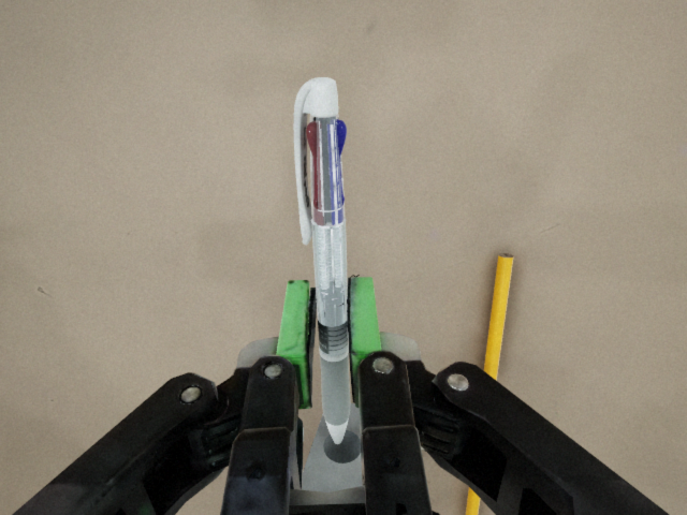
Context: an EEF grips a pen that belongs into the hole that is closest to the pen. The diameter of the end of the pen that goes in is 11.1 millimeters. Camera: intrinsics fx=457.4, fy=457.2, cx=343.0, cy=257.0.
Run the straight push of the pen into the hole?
Not yet. Move the pen 2 mm to the right. Then push it straight in.
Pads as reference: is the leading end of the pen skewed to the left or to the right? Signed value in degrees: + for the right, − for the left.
0
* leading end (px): (337, 441)
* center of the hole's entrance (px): (342, 446)
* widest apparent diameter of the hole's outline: 38 px
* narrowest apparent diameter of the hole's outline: 33 px
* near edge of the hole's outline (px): (343, 463)
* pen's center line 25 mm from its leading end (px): (336, 399)
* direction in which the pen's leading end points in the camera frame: [0.02, 0.85, 0.52]
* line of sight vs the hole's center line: 36 degrees
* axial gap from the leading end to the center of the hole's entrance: 1 mm
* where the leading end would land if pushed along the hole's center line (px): (337, 442)
